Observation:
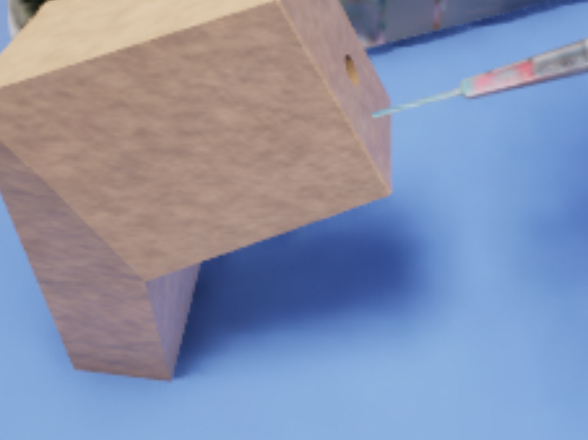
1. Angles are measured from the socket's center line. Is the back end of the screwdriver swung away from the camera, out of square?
Yes
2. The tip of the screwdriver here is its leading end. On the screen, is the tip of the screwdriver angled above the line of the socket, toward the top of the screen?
Yes
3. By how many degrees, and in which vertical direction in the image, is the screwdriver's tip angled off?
3.5° up
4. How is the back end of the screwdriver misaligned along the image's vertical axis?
Tilted down
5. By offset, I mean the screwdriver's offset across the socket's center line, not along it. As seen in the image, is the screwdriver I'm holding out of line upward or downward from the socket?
downward
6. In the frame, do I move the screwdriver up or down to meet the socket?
up
